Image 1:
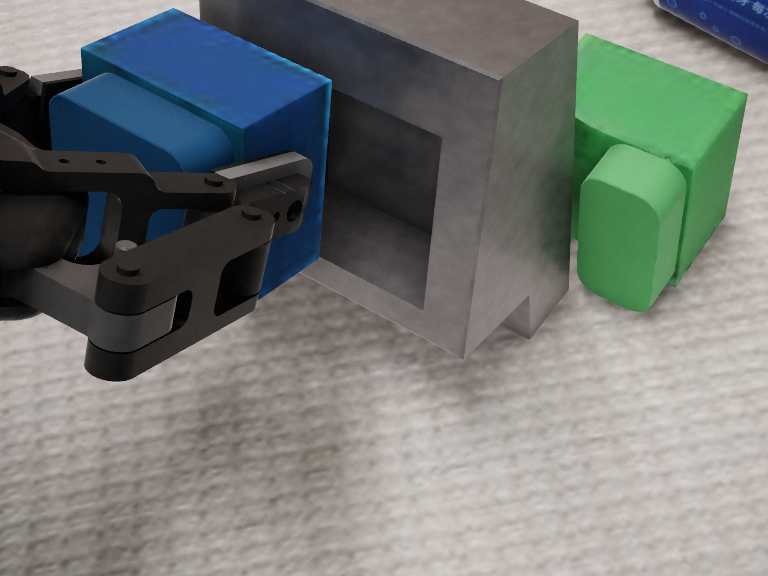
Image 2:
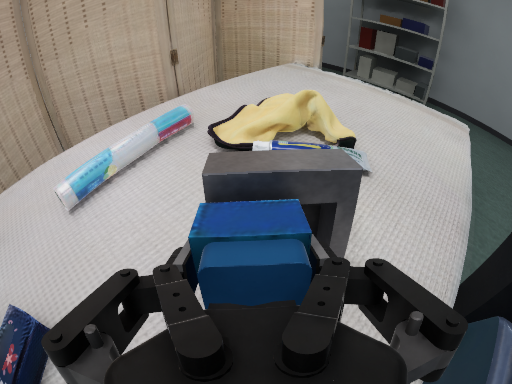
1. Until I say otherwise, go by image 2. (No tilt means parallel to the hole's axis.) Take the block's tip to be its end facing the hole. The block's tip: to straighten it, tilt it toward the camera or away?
Toward, by 3°.
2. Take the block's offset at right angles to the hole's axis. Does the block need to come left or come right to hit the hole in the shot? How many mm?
Right, 28.6 mm
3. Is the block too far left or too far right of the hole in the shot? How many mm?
Left, 28.6 mm
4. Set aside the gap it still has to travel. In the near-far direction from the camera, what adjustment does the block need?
Move it farther from the camera.
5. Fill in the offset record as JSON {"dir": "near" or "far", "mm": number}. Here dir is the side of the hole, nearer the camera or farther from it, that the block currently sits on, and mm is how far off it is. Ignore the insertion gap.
{"dir": "near", "mm": 16.1}
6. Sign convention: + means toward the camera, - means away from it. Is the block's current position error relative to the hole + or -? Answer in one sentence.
The error is +.
